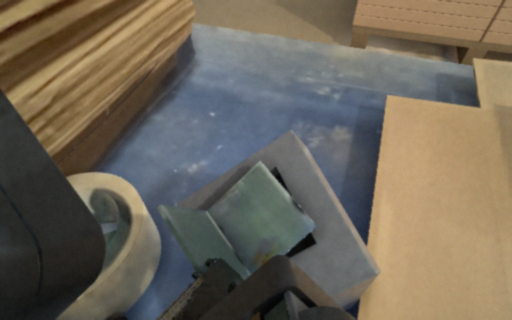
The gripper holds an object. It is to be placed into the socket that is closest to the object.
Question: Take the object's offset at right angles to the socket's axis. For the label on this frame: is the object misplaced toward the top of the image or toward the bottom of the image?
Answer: Top

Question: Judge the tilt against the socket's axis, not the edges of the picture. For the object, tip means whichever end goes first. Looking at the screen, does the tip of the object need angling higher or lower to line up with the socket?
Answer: Lower

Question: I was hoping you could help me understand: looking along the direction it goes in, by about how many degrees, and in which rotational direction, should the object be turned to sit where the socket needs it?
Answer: 12° clockwise

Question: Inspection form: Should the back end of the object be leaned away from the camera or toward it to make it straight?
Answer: The back end should be leaned 4° away from the camera.
